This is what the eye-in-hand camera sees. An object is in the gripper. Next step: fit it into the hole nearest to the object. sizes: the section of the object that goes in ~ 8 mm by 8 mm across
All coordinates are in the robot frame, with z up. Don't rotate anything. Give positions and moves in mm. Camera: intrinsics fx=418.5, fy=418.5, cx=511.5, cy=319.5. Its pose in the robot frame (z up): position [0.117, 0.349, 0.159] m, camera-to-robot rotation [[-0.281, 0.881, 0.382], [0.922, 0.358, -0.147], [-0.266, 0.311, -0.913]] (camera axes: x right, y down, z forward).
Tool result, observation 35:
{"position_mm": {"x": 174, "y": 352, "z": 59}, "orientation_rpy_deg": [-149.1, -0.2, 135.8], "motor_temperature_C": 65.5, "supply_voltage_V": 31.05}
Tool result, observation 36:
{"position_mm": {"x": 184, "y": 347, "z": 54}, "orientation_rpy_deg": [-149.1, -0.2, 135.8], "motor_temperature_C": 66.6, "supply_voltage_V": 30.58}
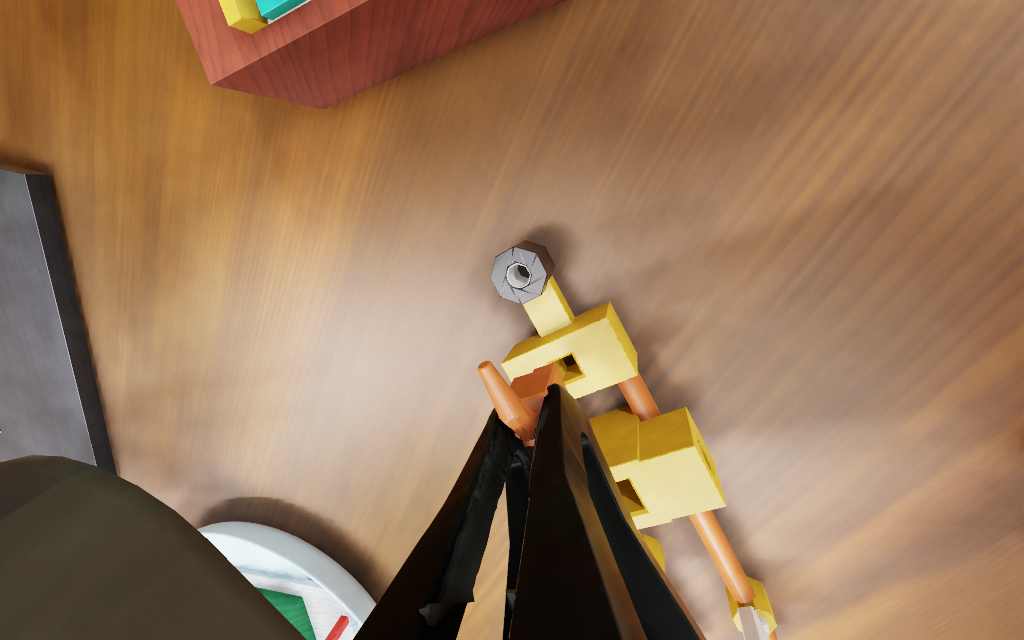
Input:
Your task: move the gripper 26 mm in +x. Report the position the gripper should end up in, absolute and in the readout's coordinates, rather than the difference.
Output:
{"x": 210, "y": 347, "z": 54}
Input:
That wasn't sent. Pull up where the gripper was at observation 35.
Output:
{"x": 174, "y": 352, "z": 59}
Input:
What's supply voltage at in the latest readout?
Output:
30.58 V
